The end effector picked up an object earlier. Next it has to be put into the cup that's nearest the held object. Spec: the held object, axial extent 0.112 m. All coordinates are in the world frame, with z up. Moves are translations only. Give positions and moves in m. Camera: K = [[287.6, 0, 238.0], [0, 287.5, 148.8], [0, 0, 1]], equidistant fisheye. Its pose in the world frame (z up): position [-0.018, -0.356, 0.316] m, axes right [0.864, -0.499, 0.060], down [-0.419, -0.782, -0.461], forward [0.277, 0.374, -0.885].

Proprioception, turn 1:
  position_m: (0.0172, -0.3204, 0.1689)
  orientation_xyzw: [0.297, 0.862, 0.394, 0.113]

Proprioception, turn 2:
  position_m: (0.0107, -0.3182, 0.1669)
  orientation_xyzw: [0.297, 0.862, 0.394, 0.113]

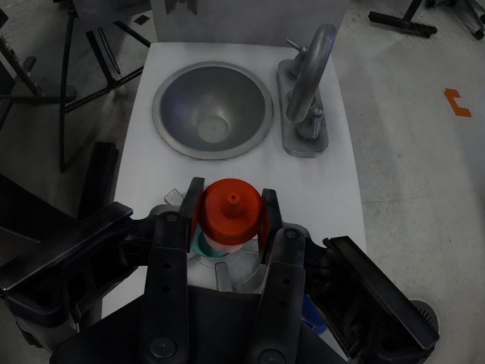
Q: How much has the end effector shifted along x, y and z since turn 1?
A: (-0.0065, 0.0022, -0.0020)
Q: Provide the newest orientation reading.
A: [0.297, 0.862, 0.394, 0.113]
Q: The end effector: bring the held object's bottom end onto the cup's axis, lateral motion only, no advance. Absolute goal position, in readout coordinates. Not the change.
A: (0.0028, -0.3100, 0.1669)
